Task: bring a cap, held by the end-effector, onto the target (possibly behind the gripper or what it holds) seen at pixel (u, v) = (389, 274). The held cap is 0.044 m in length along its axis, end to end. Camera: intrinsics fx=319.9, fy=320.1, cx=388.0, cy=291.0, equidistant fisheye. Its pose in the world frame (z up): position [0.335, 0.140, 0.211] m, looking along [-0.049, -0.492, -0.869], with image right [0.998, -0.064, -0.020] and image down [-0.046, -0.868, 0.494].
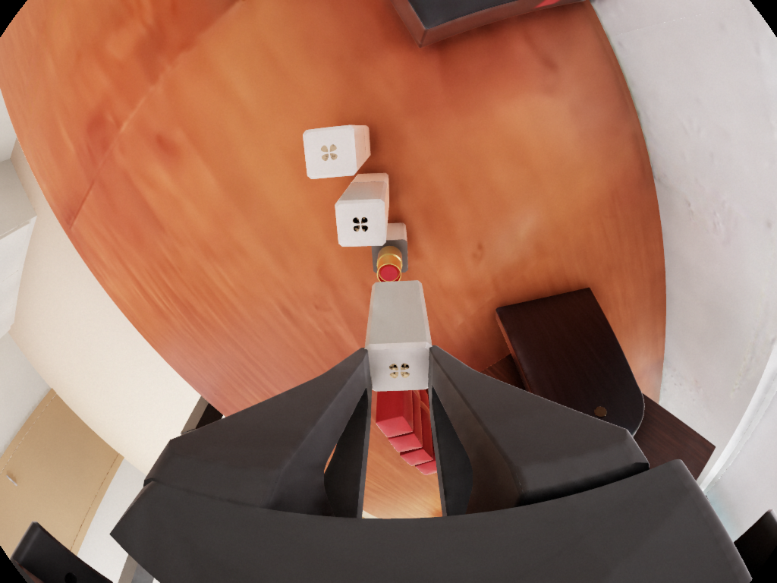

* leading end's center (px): (397, 302)
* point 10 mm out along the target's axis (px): (388, 283)
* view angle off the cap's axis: 31°
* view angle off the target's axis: 27°
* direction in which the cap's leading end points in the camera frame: [0.01, -0.48, 0.88]
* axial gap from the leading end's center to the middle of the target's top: 32.3 mm
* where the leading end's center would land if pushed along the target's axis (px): (397, 270)

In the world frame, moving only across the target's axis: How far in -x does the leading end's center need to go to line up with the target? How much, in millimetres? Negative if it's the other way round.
4.7

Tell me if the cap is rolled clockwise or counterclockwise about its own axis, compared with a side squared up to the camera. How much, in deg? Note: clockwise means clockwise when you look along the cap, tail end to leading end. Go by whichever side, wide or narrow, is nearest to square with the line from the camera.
counterclockwise, 1°

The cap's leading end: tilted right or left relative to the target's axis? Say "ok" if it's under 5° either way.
ok

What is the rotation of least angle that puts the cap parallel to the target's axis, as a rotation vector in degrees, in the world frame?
[1, 0, 0]

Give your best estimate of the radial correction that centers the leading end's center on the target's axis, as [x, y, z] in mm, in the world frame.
[-4.7, -2.0, 0.0]

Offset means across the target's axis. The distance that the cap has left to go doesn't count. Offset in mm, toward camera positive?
2.3 mm

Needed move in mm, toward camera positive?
-2.3 mm
